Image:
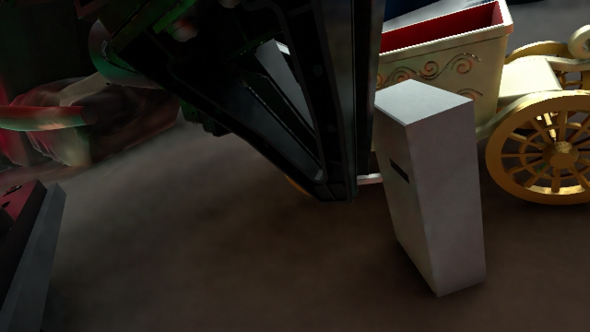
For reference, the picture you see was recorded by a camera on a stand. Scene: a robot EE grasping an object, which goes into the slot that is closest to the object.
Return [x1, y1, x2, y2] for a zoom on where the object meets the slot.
[330, 140, 430, 240]
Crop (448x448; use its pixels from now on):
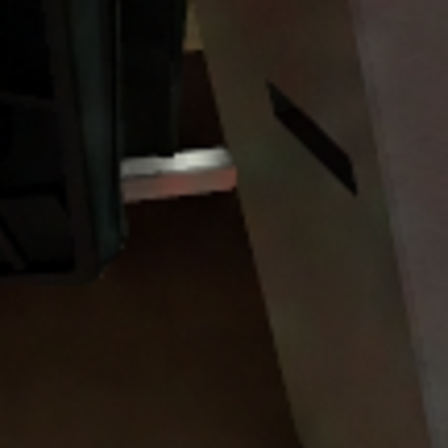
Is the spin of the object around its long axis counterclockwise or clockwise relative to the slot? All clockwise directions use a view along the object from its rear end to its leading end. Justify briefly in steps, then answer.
Across its leading end, its midline runs from (230, 179) to (233, 155)
Matched to the slot, that would run from (231, 181) to (232, 153)
So it's rolled about 11° clockwise
Answer: Clockwise
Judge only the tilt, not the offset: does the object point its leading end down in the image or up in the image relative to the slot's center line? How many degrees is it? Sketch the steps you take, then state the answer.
Leading end at (232, 167)
10 mm back along its center line: (110, 181)
If it were straight, that would be at (116, 210)
The difference has a component of 28.7 px up in the image
At about 12.45 px/mm, that's 28.7 / 12.45 = 2.3 mm
Its rear end leans asin(2.3 / 10) = 13° that way, so its leading end points down in the image
Answer: 13° down
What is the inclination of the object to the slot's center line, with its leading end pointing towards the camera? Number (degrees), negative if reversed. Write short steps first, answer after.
If it were straight, the object would be seen about 77° from end-on
It's seen about 72° from end-on
Its rear end leans 77 - 72 = 5° towards the camera, so its leading end points away from the camera
Answer: -5
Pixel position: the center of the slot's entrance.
(309, 135)
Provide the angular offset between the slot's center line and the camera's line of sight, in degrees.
74
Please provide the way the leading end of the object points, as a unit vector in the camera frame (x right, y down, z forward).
[0.99, -0.11, 0.03]
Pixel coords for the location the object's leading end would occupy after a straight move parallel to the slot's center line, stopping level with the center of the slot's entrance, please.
(311, 138)
